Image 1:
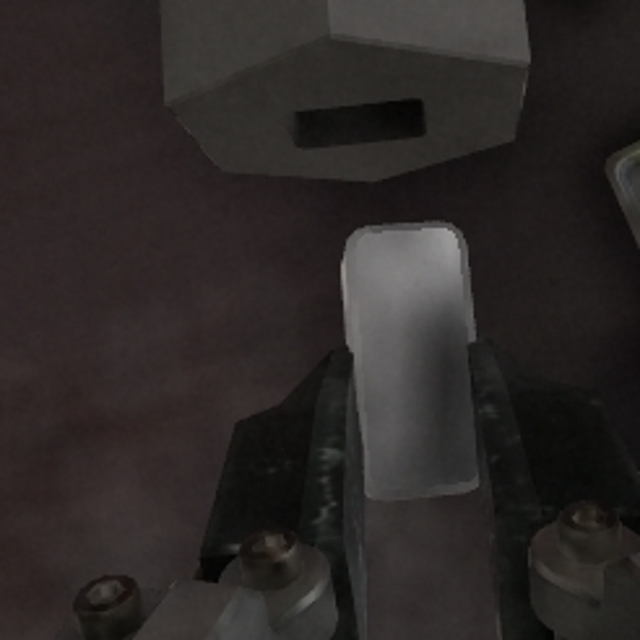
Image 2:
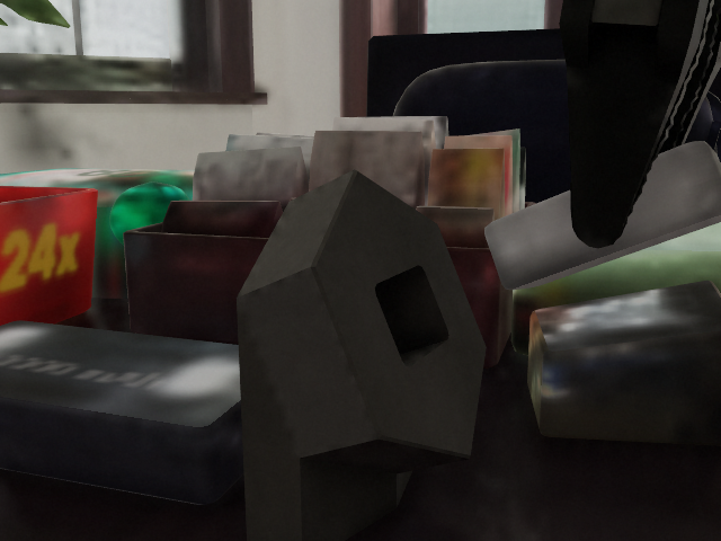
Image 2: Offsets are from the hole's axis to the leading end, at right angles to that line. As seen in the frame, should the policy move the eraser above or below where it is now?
Below
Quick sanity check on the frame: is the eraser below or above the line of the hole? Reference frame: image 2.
Above
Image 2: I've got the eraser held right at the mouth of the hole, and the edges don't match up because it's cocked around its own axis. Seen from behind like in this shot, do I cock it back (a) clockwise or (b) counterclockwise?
b
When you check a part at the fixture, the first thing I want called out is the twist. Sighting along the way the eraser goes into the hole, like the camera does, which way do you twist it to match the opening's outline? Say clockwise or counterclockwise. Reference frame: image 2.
counterclockwise
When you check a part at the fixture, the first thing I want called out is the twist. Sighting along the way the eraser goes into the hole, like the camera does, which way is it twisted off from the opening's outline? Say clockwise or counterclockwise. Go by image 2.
clockwise
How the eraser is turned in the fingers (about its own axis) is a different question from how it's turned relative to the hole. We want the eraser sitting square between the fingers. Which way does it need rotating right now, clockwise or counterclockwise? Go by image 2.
It needs rotating counterclockwise, by 8°.
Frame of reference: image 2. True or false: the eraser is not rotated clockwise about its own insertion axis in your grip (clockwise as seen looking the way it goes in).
False
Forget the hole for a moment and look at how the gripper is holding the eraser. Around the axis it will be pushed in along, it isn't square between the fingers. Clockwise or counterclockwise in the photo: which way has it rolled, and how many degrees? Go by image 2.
clockwise, 8 degrees
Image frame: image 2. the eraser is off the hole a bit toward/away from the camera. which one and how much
away, 5.6 mm
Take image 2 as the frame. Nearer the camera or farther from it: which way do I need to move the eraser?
Nearer the camera.
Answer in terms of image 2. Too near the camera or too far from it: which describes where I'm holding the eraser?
Too far from it.
